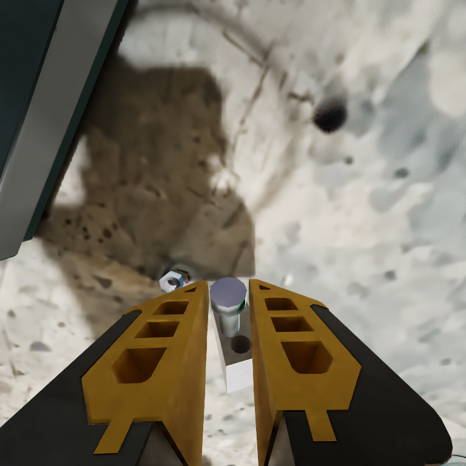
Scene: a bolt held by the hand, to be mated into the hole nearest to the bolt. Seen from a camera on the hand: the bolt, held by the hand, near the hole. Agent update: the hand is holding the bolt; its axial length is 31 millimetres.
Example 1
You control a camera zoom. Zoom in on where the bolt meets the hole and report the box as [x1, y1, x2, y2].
[150, 230, 300, 380]
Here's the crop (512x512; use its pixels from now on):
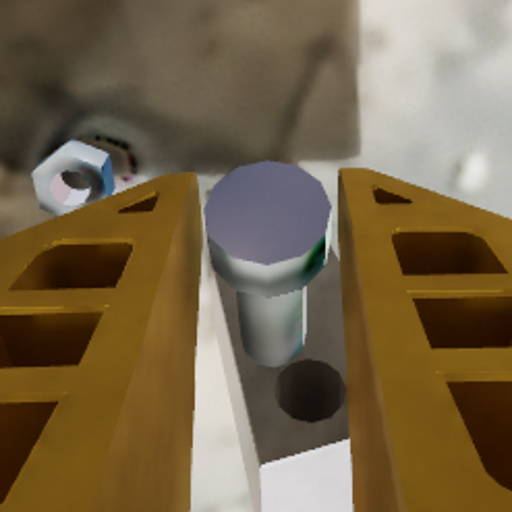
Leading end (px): (273, 333)
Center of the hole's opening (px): (310, 389)
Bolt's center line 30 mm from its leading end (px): (267, 212)
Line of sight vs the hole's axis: 42°
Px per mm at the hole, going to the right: 5.7
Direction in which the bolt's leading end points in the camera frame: [0.02, 0.85, 0.52]
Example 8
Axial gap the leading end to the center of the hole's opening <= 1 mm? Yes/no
No
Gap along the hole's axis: 14 mm
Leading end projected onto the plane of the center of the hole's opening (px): (275, 399)
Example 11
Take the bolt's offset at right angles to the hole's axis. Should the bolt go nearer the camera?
No
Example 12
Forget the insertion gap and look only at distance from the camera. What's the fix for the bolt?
Move it away from the camera.
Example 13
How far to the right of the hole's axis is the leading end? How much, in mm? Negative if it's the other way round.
-6
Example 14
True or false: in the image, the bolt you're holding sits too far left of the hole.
True
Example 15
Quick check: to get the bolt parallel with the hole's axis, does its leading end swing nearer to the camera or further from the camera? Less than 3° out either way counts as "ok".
Nearer
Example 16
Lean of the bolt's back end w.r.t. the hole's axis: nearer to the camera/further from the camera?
Nearer
